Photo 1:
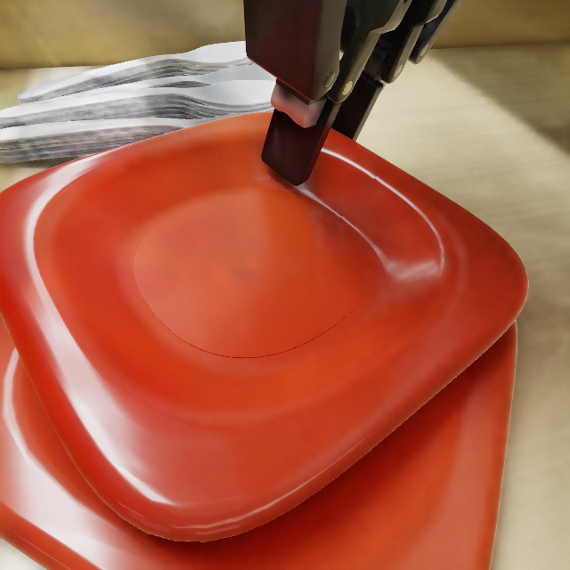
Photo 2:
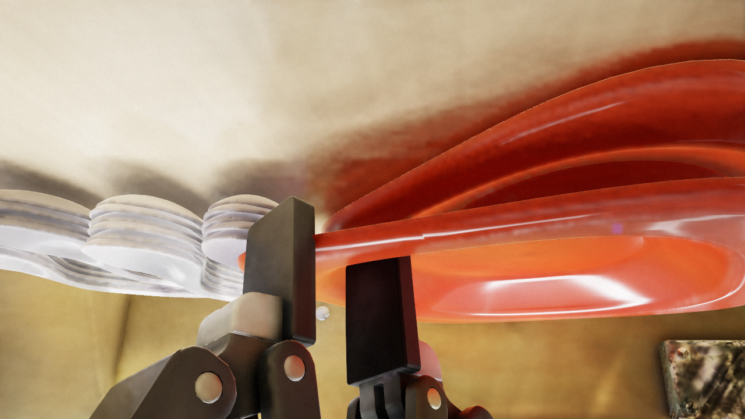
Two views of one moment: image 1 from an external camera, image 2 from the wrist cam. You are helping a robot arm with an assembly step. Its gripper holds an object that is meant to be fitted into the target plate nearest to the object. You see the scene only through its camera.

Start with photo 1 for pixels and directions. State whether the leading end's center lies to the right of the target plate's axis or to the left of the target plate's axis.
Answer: Left

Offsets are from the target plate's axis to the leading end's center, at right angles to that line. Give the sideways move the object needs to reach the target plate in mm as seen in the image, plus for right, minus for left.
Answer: +3.3 mm

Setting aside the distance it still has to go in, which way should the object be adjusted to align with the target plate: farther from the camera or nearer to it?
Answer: Nearer

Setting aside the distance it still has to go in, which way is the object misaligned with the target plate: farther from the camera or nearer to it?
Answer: Farther

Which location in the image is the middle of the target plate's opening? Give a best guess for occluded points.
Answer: [260, 326]

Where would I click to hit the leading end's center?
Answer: [252, 262]

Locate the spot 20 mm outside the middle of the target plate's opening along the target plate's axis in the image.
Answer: [261, 284]

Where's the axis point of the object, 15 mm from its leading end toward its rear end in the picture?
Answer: [252, 230]

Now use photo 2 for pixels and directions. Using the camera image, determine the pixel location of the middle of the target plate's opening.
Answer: [590, 238]

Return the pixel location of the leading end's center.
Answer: [515, 248]

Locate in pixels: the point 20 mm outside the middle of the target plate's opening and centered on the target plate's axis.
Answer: [597, 296]

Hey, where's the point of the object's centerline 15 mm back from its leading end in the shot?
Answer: [518, 291]

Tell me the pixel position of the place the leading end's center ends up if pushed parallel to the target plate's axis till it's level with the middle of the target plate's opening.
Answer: [514, 237]

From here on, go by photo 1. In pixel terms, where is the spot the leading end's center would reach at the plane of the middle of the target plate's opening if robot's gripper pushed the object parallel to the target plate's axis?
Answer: [252, 270]
